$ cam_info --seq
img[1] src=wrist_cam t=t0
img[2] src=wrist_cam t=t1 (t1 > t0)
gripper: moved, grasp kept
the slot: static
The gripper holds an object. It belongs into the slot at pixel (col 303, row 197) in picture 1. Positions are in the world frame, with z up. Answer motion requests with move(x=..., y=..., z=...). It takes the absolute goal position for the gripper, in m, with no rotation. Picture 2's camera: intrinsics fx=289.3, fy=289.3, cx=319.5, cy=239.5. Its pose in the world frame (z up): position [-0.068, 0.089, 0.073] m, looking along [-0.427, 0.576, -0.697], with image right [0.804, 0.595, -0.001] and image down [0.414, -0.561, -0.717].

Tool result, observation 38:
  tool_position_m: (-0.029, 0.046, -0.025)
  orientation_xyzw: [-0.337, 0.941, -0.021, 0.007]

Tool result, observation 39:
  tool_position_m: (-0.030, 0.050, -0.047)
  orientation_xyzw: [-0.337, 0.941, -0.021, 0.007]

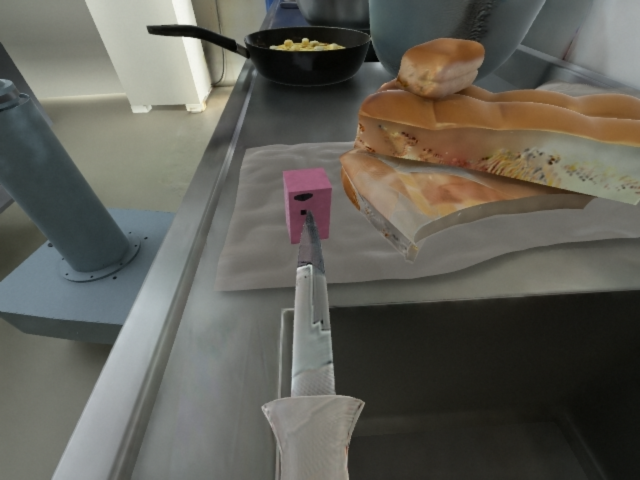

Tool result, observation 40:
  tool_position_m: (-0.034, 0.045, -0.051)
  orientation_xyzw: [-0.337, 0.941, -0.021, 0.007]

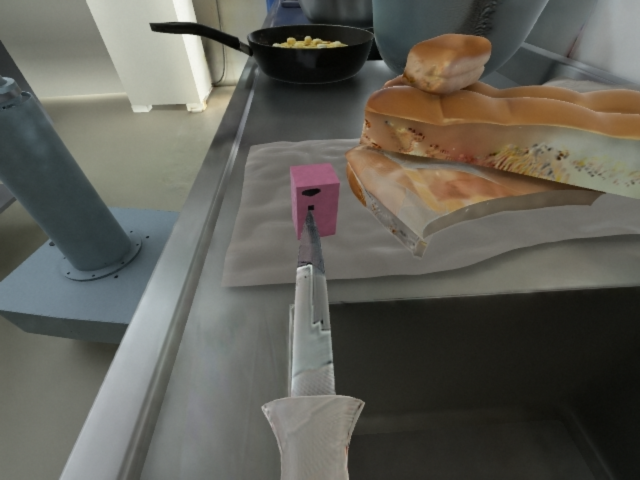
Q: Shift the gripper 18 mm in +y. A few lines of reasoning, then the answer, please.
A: Now at (-0.034, 0.045, -0.051)
Move by (0.000, 0.018, 0.000)
x: -0.034 + 0.000 = -0.034
y: 0.045 + 0.018 = 0.063
z: -0.051 + 0.000 = -0.051
So: move(x=-0.034, y=0.063, z=-0.051)
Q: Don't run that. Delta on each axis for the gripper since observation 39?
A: (-0.004, -0.005, -0.004)
